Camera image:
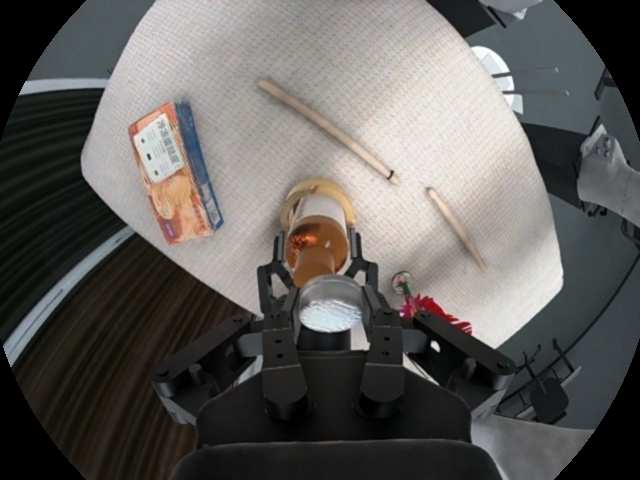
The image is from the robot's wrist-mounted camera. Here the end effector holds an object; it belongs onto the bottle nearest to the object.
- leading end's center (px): (331, 294)
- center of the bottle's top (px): (313, 279)
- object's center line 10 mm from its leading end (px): (331, 306)
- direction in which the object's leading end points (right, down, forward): [0.01, -0.64, 0.77]
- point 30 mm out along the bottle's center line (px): (312, 304)
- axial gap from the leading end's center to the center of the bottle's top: 34.0 mm
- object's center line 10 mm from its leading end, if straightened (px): (331, 304)
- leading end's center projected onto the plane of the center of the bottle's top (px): (329, 265)

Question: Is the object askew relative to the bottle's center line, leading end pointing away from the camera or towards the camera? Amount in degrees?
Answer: 12.3 degrees towards

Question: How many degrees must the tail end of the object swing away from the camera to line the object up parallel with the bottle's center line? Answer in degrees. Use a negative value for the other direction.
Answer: -12.3

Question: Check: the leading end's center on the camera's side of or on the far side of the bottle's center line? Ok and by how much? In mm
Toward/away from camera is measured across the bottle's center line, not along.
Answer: 13.5 mm to the camera's side
